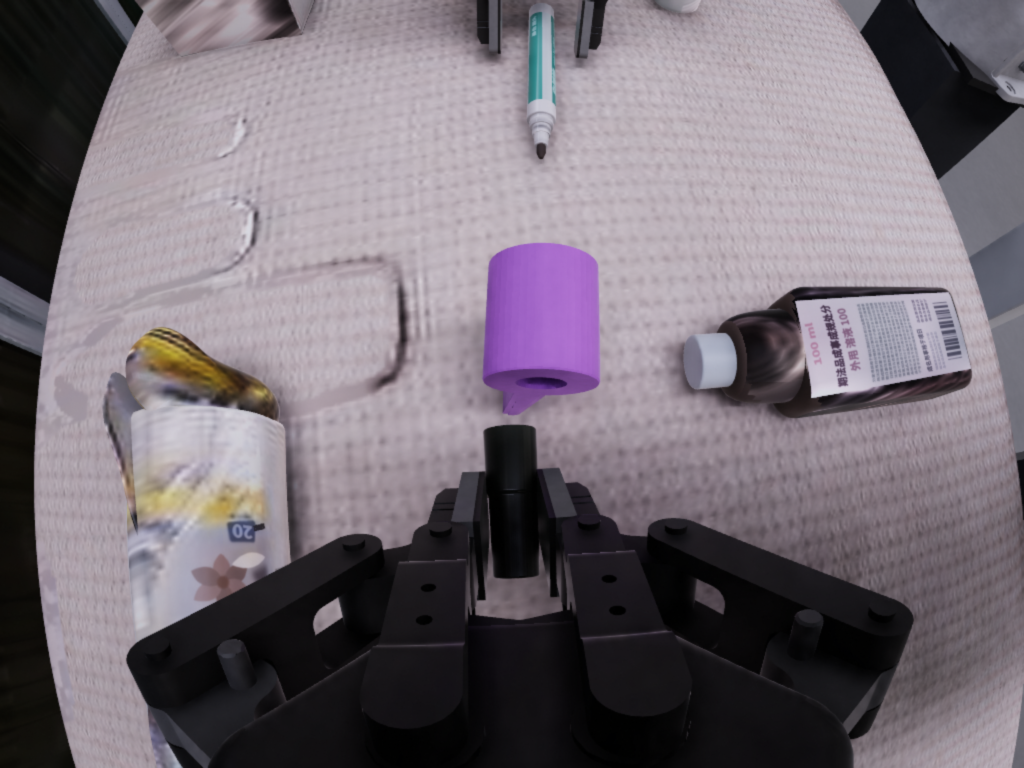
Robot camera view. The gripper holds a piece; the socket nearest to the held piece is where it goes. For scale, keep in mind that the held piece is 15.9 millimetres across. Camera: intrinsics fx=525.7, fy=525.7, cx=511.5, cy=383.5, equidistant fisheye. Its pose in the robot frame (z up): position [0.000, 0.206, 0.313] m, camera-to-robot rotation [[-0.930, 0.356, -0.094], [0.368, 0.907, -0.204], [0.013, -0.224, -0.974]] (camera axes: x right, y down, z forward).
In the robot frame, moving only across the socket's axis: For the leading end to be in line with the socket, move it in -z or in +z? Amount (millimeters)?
-z, 6.9 mm
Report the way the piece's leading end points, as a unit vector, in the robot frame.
[-0.32, -0.94, -0.06]
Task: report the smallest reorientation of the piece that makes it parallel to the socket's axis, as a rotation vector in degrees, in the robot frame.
[-3, 1, -5]
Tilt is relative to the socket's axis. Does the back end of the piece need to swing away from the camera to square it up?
Yes
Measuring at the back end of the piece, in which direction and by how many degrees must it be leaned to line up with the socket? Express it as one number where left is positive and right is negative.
+5°
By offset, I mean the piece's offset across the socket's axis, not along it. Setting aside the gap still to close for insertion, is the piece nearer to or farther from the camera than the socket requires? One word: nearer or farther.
nearer
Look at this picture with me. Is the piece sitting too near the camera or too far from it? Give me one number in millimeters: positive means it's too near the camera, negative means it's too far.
+7.2 mm
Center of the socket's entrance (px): (541, 383)
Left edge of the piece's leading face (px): (483, 431)
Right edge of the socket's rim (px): (567, 384)
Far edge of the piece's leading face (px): (510, 434)
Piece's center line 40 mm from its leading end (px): (516, 563)
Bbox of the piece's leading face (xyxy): [483, 424, 536, 434]
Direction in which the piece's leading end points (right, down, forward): [-0.05, -0.96, 0.28]
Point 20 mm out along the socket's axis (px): (539, 445)
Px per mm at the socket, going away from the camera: 0.7
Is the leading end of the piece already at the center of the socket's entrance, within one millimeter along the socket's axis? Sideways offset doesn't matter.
No
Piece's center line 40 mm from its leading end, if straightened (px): (504, 563)
